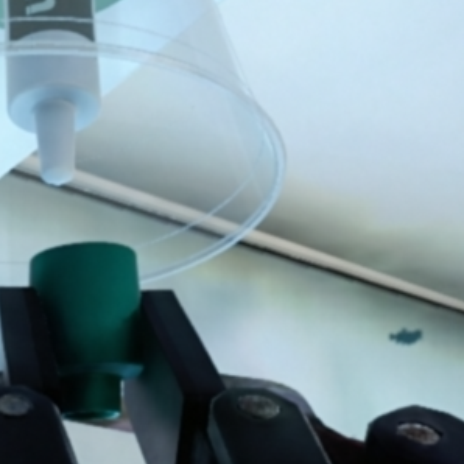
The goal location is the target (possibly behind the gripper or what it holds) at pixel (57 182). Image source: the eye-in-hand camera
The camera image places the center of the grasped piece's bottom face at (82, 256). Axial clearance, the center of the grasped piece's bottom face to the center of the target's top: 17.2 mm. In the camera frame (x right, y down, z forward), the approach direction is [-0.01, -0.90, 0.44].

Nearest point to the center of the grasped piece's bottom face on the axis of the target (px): (61, 267)

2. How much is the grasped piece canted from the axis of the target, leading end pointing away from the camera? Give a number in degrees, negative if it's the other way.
-7
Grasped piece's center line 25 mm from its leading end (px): (88, 402)

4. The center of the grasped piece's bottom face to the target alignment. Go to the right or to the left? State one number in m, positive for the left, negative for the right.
0.004

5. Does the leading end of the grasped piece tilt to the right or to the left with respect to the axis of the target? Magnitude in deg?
Right, 1 deg

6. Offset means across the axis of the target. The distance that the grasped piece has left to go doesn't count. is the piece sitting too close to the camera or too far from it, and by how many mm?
too close to the camera, 4 mm

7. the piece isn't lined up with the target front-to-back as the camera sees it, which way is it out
forward, toward the camera
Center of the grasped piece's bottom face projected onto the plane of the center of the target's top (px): (77, 169)
